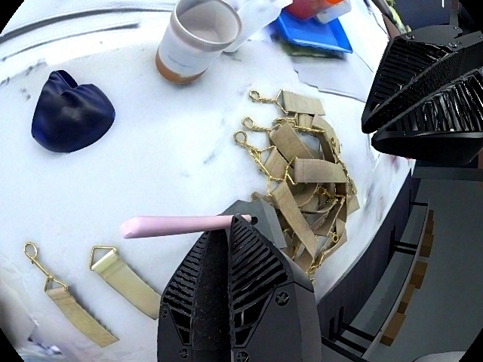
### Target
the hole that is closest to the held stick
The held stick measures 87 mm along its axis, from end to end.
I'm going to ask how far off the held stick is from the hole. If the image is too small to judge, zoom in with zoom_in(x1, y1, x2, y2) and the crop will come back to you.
zoom_in(180, 180, 280, 280)
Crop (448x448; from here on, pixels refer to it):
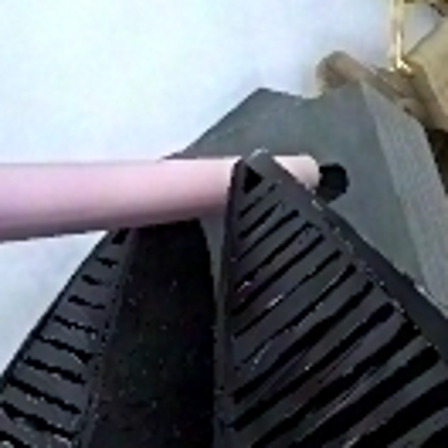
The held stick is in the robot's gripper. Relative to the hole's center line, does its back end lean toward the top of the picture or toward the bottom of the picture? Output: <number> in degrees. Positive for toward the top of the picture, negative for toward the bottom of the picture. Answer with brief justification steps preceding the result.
Leading end at [288, 182]
50 mm back along its center line: [79, 200]
If it were straight, that would be at [100, 122]
The difference has a component of 81.3 px toward the bottom of the picture
At about 10.06 px/mm, that's 81.3 / 10.06 = 8.1 mm
Its back end leans asin(8.1 / 50) = 9° that way, so its leading end points toward the top of the picture
So: -9
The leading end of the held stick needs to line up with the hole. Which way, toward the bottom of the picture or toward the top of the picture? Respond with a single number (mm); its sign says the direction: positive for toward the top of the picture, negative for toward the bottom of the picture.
0.1
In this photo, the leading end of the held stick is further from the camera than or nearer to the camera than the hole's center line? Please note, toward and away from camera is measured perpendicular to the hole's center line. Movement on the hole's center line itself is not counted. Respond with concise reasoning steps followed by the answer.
Leading end at [288, 182], hole at [312, 188]
Gap along the axis ≈ 16.8 mm
Pushed straight in, it lands at [325, 193]
Its miss has a component of 13.4 px nearer to the camera
Scale that way ≈ 5.62 px/mm
Offset = 13.4 / 5.62 = 2.4 mm
So: nearer
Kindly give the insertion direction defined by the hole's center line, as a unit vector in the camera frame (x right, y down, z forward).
[0.38, 0.30, 0.88]
